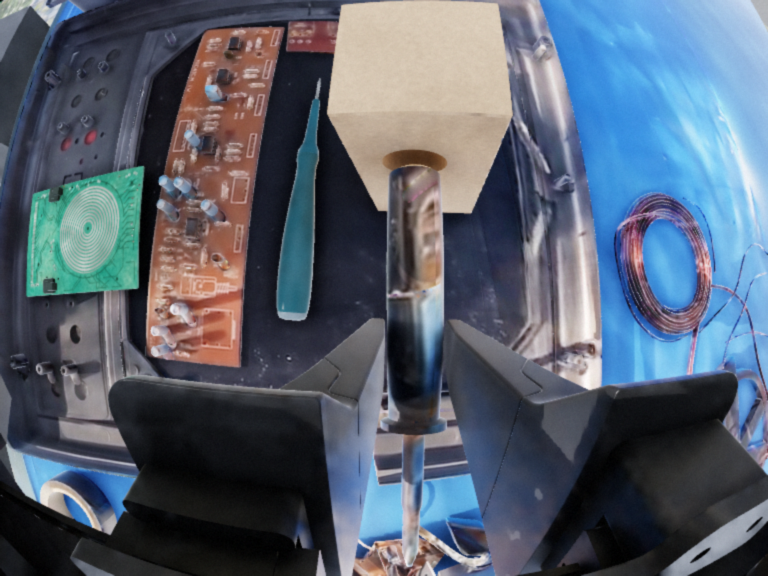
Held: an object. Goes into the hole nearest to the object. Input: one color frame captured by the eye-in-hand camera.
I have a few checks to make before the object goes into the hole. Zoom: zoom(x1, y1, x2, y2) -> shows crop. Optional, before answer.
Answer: zoom(280, 110, 540, 370)
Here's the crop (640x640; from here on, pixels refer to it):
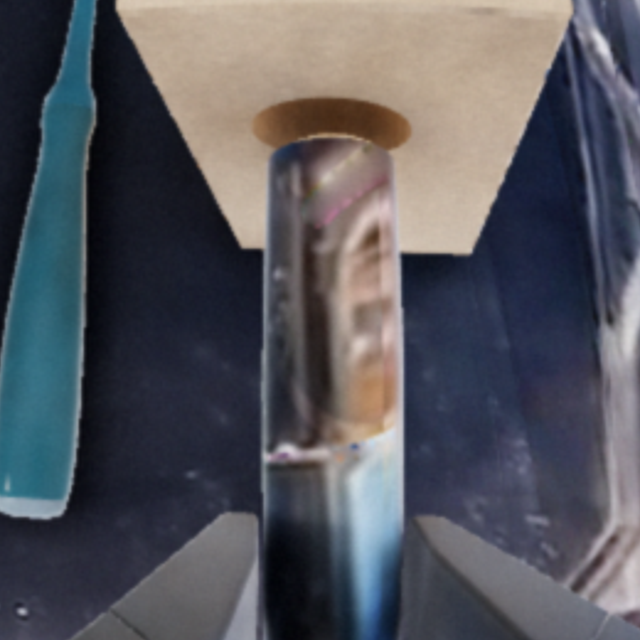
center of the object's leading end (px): [330, 156]
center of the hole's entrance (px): [331, 130]
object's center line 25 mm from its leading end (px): [332, 334]
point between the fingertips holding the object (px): [316, 556]
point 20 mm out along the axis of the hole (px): [327, 272]
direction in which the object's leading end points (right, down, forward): [0.01, -0.99, 0.16]
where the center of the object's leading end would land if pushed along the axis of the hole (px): [331, 131]
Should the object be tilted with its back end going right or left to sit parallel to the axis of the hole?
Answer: left
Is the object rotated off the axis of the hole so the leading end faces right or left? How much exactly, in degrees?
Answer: 2° left
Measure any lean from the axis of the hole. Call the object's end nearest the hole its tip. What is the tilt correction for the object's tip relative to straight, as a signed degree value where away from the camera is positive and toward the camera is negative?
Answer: -6°
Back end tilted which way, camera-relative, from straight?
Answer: Toward the camera.
